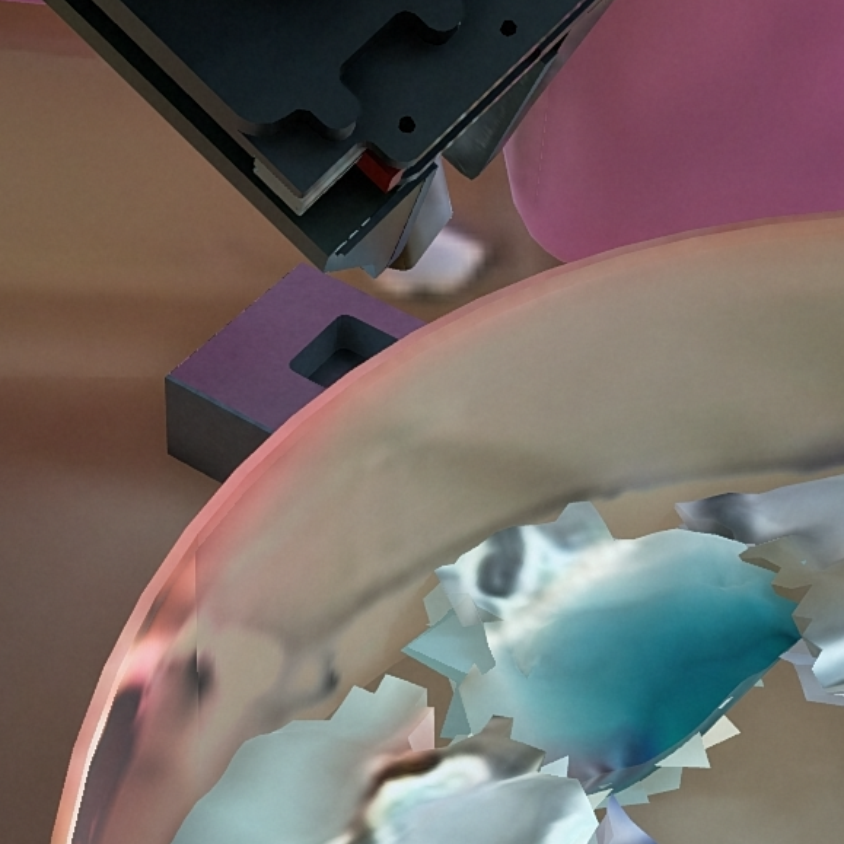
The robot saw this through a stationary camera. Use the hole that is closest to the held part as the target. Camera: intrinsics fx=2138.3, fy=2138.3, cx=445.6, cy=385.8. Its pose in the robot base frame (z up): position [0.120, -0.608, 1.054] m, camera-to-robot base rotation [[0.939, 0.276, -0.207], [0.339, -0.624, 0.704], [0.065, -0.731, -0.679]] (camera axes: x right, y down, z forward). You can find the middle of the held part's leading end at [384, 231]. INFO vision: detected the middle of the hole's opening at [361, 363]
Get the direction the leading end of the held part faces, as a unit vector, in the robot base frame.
[0.24, 0.01, -0.97]

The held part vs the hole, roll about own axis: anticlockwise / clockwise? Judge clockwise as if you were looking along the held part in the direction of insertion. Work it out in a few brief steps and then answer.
Across its leading end, its midline runs from [333, 220] to [436, 241]
Matched to the hole, that would run from [335, 218] to [434, 244]
So it's rolled about 3° anticlockwise
Answer: Anticlockwise

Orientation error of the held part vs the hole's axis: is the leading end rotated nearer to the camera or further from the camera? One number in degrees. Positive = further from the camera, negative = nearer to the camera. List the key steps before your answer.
Leading end at [384, 231]
10 mm back along its center line: [374, 186]
If it were straight, that would be at [386, 188]
The difference has a component of 2.4 px further from the camera
At about 3.39 px/mm, that's 2.4 / 3.39 = 0.7 mm
Its top leans asin(0.7 / 10) = 4° that way, so its leading end points nearer to the camera
Answer: -4

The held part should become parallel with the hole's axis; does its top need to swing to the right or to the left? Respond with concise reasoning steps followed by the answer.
Leading end at [384, 231]
10 mm back along its center line: [374, 186]
If it were straight, that would be at [386, 188]
The difference has a component of 12.6 px to the left
At about 5.54 px/mm, that's 12.6 / 5.54 = 2.3 mm
Its top leans asin(2.3 / 10) = 13° that way, so its leading end points to the right
Answer: Right

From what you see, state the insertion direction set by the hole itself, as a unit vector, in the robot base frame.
[0.00, 0.00, -1.00]

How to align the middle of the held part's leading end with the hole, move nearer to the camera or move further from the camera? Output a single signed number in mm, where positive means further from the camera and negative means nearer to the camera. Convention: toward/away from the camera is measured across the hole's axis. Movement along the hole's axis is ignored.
0.5

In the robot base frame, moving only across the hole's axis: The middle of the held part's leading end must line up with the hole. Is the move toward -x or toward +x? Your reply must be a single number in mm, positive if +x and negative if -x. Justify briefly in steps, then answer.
Move to the right ≈ -2.9 mm, along [0.94, 0.33, 0.00]
Move further from the camera ≈ 0.5 mm, along [-0.33, 0.94, 0.00]
x: -2.9 × 0.94 + 0.5 × -0.33 = -2.9 mm
Answer: -2.9

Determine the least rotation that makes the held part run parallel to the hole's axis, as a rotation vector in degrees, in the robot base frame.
[0, 14, 0]
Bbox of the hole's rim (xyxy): [282, 311, 439, 416]
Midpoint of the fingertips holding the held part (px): [375, 174]
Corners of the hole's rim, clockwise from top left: [282, 366], [343, 311], [439, 359], [380, 416]
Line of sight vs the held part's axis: 56°
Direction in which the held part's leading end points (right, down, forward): [0.16, 0.77, 0.62]
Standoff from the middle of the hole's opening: 33.4 mm
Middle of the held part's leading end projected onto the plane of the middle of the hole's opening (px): [376, 365]
